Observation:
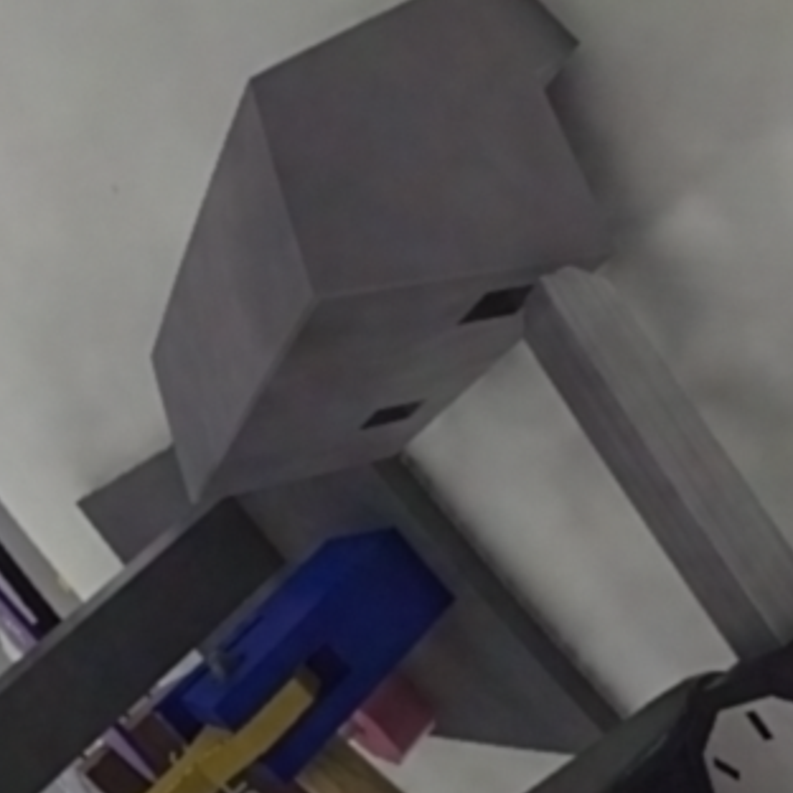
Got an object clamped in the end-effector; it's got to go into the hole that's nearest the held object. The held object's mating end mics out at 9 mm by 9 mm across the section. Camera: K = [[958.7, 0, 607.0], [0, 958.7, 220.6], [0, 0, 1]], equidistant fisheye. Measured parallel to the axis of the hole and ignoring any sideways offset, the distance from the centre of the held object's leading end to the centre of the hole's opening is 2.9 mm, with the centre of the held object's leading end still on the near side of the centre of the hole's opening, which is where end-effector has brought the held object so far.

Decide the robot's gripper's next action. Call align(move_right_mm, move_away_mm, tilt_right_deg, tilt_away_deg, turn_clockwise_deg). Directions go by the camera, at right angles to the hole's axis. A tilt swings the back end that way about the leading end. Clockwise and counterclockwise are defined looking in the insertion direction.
align(-6.3, 10.5, -10, -2, 4)
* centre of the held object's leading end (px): (547, 281)
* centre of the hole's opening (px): (502, 303)
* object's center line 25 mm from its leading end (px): (664, 456)
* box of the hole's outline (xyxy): [456, 281, 548, 325]
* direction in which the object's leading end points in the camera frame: [-0.55, -0.79, 0.28]
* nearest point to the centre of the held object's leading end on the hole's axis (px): (510, 323)
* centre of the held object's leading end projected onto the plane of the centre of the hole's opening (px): (537, 260)
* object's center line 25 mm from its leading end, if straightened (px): (631, 474)
